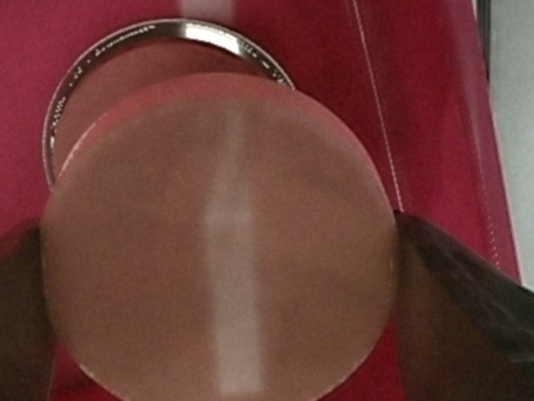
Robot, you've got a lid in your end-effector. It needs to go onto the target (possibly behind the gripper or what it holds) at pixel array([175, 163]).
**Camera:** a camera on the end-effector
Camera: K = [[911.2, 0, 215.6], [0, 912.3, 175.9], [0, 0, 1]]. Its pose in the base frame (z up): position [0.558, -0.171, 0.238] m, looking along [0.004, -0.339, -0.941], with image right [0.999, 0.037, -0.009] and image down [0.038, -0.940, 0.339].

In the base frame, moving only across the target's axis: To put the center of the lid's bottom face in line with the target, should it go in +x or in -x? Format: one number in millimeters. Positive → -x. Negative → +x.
9
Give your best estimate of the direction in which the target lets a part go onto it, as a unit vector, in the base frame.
[0.00, 0.00, -1.00]
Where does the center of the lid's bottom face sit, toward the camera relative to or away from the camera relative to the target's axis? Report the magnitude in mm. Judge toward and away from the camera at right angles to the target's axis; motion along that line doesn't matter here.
away, 1 mm
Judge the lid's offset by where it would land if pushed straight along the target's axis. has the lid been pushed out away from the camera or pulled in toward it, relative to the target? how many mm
pushed out away from the camera, 1 mm
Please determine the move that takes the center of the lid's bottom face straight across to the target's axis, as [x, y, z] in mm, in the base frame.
[-8.9, 1.3, 0.0]
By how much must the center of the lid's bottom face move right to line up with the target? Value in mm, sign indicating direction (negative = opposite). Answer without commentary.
-9
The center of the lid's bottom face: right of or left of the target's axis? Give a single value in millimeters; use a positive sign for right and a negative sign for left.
9
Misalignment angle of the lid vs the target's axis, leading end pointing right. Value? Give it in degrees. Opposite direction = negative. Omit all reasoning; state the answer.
0.3
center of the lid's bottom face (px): (218, 238)
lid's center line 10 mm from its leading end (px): (217, 264)
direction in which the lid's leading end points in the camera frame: [0.02, -0.34, 0.94]
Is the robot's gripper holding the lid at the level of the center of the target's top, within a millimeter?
no
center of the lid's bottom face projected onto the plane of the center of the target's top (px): (219, 171)
